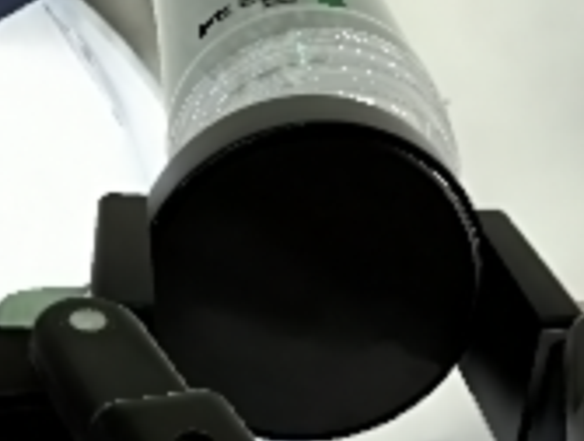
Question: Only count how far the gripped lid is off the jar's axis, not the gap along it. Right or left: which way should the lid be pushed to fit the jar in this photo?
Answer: It should be pushed to the right.
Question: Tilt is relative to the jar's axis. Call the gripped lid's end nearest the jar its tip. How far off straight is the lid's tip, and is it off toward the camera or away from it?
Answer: 10.9°, away from the camera
